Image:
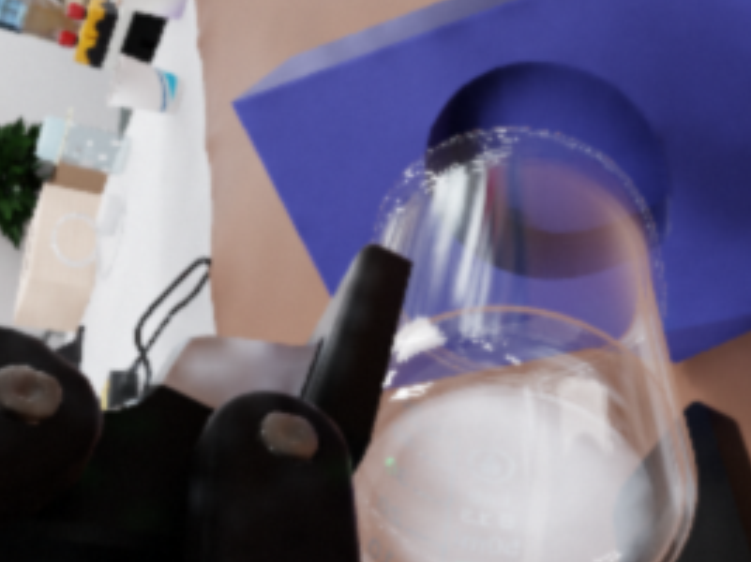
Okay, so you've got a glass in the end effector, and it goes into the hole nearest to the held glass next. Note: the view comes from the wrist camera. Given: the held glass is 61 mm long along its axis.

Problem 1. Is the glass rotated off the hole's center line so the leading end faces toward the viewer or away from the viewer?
Away
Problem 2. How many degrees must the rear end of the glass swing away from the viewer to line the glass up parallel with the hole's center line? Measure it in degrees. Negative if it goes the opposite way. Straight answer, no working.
4
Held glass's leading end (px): (522, 263)
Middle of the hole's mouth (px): (549, 182)
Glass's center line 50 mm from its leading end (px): (519, 462)
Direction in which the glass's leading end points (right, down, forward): [0.08, -0.40, 0.91]
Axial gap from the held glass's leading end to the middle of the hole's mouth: 33.5 mm
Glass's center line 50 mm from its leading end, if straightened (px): (458, 467)
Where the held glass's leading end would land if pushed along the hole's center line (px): (548, 181)
